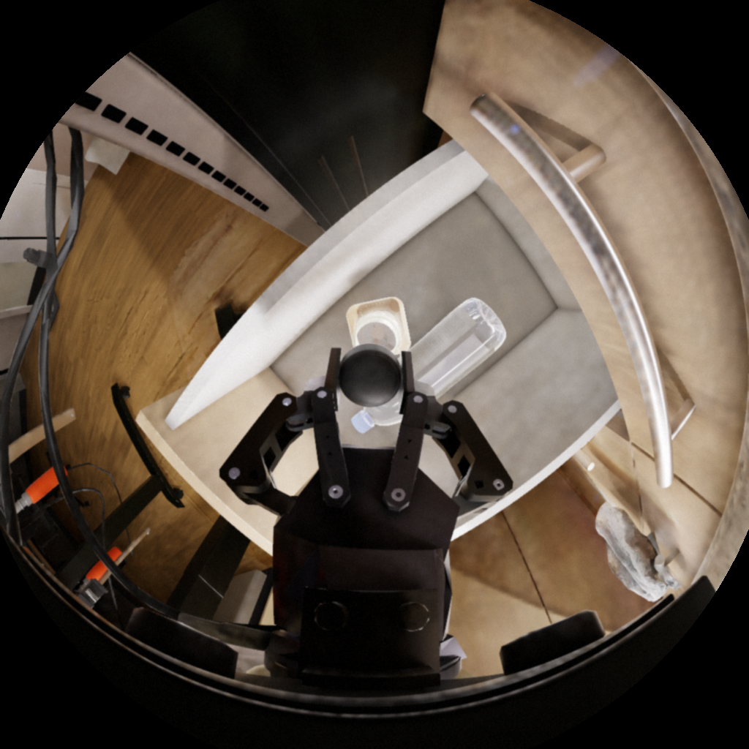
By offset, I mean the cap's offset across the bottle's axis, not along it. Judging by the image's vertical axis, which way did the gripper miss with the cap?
Down
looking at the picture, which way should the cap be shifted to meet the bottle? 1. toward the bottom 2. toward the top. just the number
2
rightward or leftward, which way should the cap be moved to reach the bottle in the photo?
rightward
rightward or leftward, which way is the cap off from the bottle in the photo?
leftward
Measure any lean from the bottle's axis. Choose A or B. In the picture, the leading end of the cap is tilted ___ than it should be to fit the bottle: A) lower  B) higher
B
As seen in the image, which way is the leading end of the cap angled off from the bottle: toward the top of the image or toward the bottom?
top
